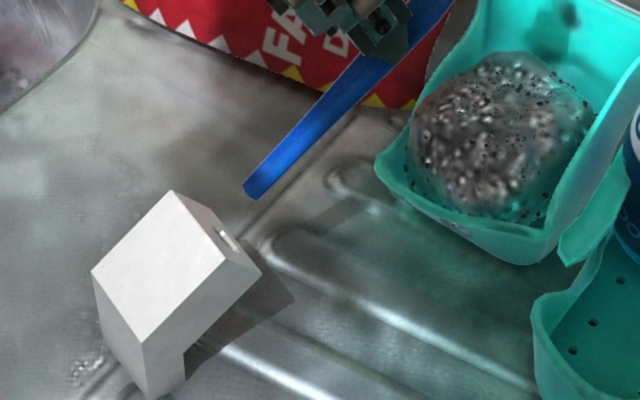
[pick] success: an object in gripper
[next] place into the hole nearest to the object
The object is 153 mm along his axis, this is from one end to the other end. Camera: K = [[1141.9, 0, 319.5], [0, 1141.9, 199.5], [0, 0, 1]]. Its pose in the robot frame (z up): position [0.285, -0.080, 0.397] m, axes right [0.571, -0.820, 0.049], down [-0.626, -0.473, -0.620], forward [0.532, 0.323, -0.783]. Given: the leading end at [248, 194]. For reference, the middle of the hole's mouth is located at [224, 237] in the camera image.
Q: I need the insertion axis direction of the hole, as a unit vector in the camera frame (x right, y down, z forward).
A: [-0.70, 0.70, 0.13]
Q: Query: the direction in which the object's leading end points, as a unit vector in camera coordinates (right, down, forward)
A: [-0.68, 0.70, 0.23]
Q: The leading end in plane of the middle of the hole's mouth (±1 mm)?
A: no
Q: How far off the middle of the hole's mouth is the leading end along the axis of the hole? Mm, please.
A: 17 mm
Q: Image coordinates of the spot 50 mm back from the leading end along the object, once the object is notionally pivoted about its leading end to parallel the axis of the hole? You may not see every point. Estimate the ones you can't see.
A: [344, 98]
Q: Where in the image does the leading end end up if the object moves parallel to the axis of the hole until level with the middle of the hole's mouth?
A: [215, 227]
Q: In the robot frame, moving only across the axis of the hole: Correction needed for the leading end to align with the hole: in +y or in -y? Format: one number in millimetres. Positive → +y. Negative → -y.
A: -5
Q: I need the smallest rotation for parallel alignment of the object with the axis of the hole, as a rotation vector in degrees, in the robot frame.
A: [1, 6, 2]
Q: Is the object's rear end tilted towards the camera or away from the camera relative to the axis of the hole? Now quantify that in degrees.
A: towards, 6°
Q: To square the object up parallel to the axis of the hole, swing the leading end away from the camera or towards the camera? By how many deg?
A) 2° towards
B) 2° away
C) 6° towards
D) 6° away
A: C
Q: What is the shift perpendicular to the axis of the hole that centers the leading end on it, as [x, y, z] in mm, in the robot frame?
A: [-1.4, -5.1, -0.7]
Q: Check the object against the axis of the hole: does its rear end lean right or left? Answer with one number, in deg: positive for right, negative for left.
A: -1
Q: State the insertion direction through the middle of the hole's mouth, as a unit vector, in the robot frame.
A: [-0.77, 0.29, -0.57]
